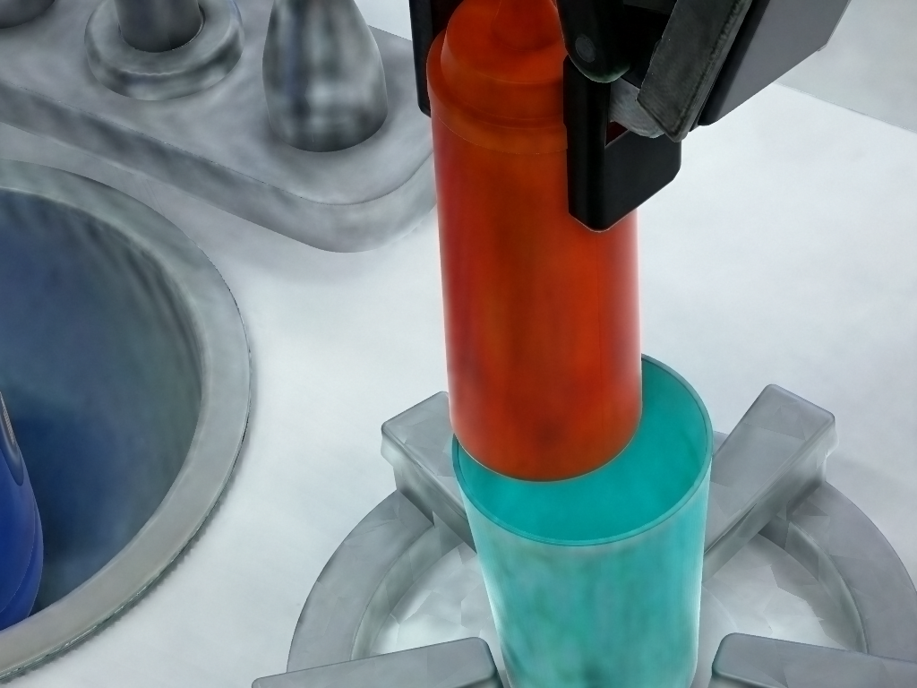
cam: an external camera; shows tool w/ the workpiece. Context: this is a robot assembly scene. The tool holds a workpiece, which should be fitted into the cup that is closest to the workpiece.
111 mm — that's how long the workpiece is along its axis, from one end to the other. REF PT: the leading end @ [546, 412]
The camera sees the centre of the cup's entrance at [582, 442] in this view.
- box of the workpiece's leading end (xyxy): [450, 342, 641, 485]
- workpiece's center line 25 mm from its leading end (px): [539, 320]
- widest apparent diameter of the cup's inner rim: 248 px
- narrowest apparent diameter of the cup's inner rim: 188 px
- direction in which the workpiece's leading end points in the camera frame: [0.07, 0.67, 0.74]
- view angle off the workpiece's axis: 41.3°
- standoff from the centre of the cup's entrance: 3.3 mm
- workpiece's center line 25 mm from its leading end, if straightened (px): [537, 321]
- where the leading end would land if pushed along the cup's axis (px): [547, 423]
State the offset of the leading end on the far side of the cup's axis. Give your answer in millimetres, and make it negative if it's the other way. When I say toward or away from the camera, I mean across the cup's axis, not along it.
5.2
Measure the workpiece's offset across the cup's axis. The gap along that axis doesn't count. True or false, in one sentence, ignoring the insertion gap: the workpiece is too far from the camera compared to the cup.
True, it is too far from the camera.
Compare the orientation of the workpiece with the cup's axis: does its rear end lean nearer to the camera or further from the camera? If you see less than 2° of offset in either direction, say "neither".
neither
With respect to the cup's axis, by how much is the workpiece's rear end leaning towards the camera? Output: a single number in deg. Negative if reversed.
-0.3
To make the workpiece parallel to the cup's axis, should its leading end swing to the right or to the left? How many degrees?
0.9° right
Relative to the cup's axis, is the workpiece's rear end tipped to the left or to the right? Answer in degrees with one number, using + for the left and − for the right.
-0.9
